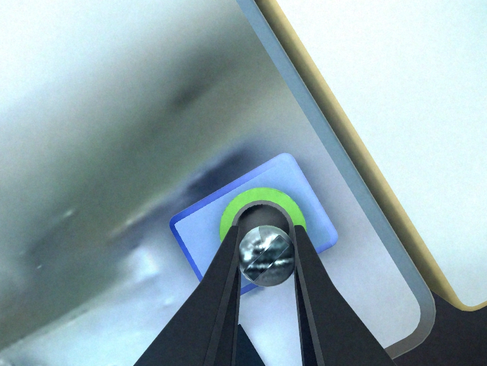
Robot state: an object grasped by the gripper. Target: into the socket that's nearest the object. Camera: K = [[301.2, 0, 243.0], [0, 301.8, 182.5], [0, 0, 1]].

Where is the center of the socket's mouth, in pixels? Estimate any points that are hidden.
x=262, y=231
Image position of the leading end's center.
x=266, y=252
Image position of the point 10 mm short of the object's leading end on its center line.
x=266, y=257
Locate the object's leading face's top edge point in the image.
x=266, y=224
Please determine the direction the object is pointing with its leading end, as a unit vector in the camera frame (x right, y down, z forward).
[0.09, 0.04, 1.00]
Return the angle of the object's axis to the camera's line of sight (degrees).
11°
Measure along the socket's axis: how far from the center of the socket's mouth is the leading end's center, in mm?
Can't tell exactly from nearly end-on: roughly 0 to 10 mm. A look from the side would settle it.
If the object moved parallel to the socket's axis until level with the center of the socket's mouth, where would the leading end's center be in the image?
x=267, y=250
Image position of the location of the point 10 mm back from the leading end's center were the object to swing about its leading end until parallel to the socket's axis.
x=266, y=259
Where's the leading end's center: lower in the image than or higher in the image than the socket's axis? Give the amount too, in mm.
Lower, 8 mm
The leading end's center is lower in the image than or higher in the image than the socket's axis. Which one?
Lower
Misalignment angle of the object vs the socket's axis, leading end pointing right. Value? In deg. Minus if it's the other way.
-1
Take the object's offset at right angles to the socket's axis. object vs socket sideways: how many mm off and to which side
2 mm, right
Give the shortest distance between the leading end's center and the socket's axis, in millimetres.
8 mm
